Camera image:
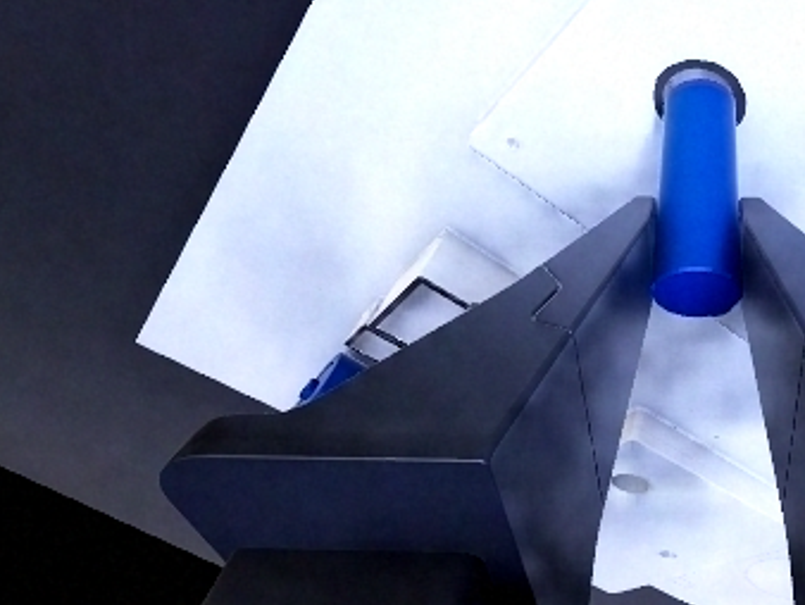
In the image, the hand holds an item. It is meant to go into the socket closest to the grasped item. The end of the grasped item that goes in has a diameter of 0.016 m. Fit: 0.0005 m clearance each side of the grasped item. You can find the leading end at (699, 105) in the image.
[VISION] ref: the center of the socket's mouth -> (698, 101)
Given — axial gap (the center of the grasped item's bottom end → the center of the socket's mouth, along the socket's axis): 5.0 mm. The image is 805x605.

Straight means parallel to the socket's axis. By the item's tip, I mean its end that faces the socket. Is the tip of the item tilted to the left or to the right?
The tip is tilted to the left.

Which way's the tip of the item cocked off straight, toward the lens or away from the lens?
Toward

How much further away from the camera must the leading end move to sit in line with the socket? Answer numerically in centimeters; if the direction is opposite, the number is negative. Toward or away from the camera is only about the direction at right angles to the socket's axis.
0.22

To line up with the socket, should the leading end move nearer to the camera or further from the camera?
further

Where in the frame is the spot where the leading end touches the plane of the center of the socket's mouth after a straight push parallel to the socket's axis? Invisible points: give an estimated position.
(702, 93)

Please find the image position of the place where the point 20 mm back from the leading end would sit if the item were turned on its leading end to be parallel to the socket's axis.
(687, 159)
